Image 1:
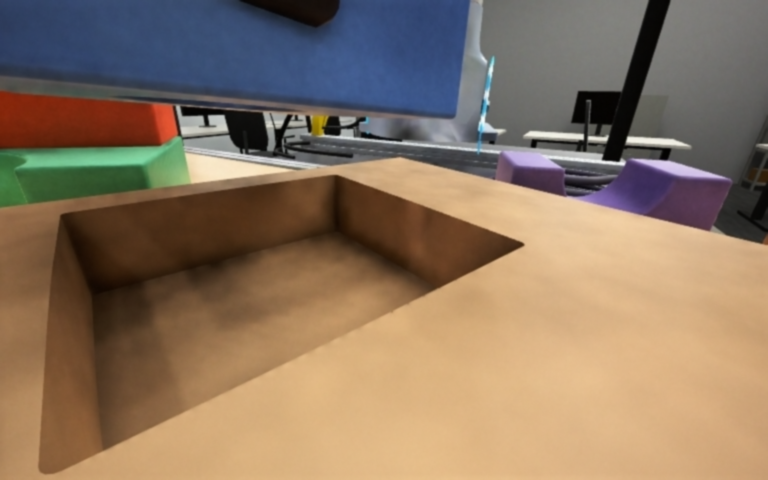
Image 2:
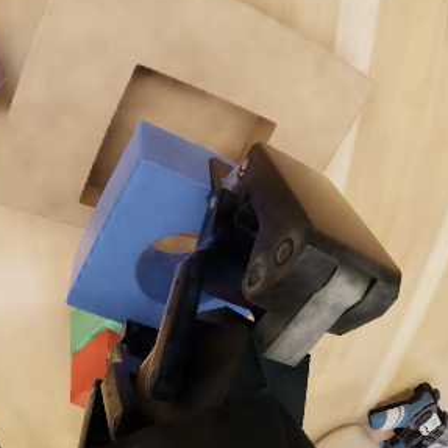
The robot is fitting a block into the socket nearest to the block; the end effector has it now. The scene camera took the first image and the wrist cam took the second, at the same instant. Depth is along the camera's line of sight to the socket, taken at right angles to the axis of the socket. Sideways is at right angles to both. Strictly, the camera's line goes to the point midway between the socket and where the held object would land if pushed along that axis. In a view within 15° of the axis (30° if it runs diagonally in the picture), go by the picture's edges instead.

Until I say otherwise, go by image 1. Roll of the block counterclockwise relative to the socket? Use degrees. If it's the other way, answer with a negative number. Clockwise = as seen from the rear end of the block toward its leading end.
-2

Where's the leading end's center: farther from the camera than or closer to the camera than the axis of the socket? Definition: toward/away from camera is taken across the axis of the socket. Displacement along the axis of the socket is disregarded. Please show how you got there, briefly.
Image 1: leading end at (218, 105), socket at (282, 228)
Image 2: leading end at (179, 220), socket at (177, 162)
Let g be the gap along the axis, d the offset away from image 1's camera, and s the offset to the right in image 1
s ≈ -10.2 mm
In image 1 it looks 28.4 mm out along the axis: 0.93 g + 0.37 d + 0.03 s = 28.4
In image 2 it looks -8.9 mm across the axis (right is positive): -0.89 d - 0.45 s = -8.9
Solving: g = 24.8 mm, d = 15.2 mm
So: Farther

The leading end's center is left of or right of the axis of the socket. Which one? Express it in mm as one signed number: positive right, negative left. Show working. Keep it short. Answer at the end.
Leading end at (218, 105), socket at (282, 228)
Gap along the axis ≈ 24.9 mm
Pushed straight in, it lands at (234, 210)
Its miss has a component of 45.2 px left
Scale that way ≈ 4.44 px/mm
Offset = 45.2 / 4.44 = 10.2 mm
So: -10.2

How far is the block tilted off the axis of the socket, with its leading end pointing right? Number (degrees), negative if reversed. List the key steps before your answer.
Leading end at (218, 105)
10 mm back along its center line: (213, 55)
If it were straight, that would be at (210, 54)
The difference has a component of 3.2 px right
At about 5.22 px/mm, that's 3.2 / 5.22 = 0.6 mm
Its rear end leans asin(0.6 / 10) = 3° that way, so its leading end points left
So: -3

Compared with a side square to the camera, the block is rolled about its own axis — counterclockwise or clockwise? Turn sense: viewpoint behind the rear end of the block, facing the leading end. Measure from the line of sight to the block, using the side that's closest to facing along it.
Counterclockwise

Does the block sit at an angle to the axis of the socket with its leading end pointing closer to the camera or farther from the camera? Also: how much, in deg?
Closer, 5°

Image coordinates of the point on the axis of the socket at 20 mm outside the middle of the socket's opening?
(273, 136)

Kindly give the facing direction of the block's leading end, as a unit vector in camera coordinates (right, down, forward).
[-0.06, 0.95, 0.32]

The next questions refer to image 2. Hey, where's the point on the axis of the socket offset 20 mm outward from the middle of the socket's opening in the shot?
(184, 181)

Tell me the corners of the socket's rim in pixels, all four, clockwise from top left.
(136, 62), (278, 124), (209, 243), (77, 203)

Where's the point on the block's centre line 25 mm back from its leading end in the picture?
(183, 253)

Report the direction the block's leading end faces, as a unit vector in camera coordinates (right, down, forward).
[-0.07, -0.56, 0.82]

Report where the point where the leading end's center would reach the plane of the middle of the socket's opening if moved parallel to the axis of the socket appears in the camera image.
(171, 194)

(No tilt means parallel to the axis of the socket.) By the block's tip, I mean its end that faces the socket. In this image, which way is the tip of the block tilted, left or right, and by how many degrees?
Right, 6 degrees

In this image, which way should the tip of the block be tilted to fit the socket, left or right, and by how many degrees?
Left, 6 degrees

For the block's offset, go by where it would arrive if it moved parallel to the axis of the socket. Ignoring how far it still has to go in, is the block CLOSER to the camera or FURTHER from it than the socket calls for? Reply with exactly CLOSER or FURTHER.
FURTHER

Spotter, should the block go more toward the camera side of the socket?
Yes
